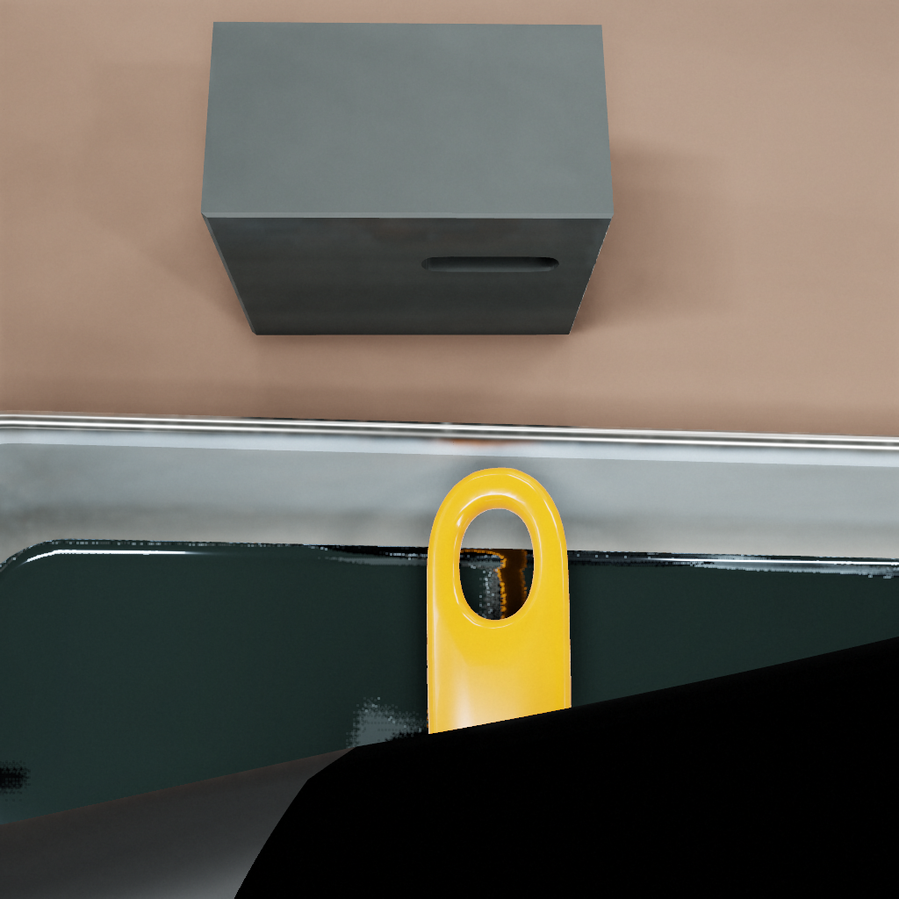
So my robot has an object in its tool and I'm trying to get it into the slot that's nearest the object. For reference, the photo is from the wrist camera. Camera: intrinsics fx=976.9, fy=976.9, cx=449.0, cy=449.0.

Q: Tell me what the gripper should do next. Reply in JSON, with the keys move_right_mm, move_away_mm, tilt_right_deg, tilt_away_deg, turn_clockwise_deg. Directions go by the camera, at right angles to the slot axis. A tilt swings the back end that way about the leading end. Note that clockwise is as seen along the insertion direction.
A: {"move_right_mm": 0.0, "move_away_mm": 0.8, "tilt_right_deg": 1, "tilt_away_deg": 1, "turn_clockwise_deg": 20}
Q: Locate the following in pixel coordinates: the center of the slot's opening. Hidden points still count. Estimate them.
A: (490, 264)
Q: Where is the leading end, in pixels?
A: (494, 468)
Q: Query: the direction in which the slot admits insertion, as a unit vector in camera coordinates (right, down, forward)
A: [-0.01, -0.96, 0.28]
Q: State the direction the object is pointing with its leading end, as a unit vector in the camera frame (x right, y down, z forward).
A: [0.00, -0.96, 0.29]
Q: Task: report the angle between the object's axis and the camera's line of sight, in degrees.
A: 74
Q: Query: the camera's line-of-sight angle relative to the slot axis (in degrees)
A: 63
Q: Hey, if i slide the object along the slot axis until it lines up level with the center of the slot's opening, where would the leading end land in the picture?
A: (489, 261)
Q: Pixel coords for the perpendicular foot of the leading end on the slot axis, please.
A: (495, 469)
